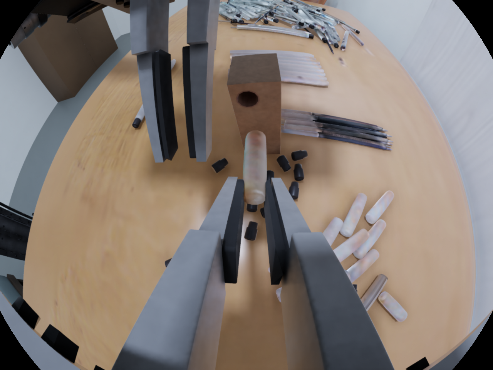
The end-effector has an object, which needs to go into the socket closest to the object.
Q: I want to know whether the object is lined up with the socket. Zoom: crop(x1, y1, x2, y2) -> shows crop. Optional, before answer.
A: crop(180, 60, 320, 200)
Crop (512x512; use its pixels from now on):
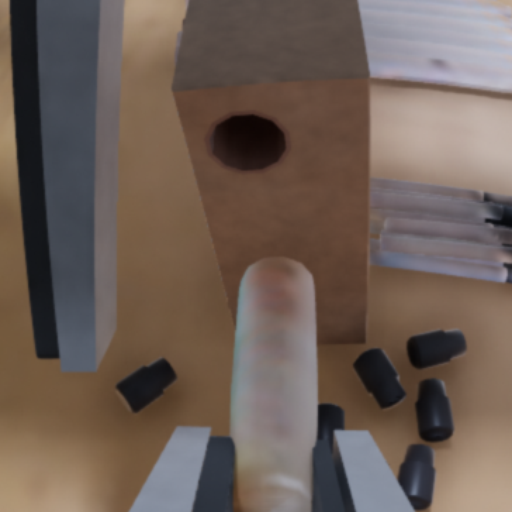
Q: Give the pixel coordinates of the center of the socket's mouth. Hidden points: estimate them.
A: (247, 143)
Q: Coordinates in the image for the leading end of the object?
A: (277, 280)
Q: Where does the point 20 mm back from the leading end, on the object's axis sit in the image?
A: (275, 384)
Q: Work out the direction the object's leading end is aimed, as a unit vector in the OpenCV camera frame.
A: [0.05, -0.81, 0.58]
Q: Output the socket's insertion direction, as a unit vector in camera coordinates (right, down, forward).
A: [0.04, -0.92, 0.40]
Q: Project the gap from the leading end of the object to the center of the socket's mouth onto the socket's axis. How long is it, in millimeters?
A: 25.7 mm
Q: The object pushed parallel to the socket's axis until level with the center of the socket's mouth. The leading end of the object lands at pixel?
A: (279, 160)
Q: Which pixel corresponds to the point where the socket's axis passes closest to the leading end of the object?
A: (241, 263)
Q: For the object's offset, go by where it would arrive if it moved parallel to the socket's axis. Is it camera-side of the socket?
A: No.
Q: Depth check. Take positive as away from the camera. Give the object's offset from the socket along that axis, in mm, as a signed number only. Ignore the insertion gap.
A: +3.6
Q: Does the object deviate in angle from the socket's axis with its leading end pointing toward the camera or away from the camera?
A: Away
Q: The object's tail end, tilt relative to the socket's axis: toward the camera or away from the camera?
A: Toward
